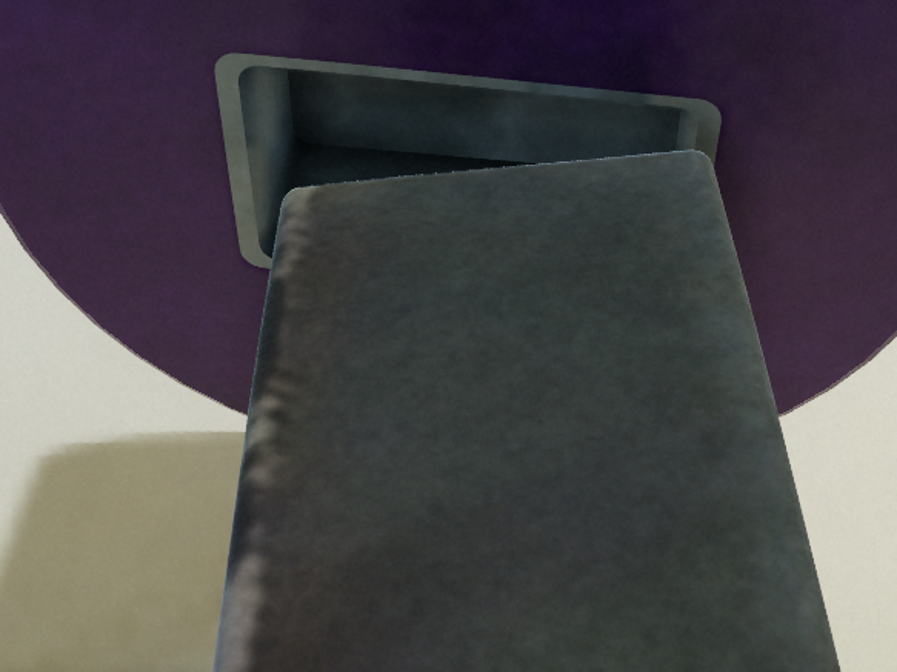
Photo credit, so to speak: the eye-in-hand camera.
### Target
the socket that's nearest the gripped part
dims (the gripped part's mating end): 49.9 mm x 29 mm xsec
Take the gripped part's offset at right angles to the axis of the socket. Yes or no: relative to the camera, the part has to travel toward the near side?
No
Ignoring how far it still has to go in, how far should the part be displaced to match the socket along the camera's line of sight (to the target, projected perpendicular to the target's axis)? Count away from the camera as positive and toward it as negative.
+2.8 mm
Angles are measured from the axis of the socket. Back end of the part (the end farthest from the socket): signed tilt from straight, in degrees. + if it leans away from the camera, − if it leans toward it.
-7°
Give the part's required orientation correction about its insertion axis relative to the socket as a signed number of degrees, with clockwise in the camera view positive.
9°
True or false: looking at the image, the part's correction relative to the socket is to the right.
False
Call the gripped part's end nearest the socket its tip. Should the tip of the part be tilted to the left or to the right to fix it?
The tip should be tilted to the right.
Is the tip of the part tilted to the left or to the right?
The tip is tilted to the left.
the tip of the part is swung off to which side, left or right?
left
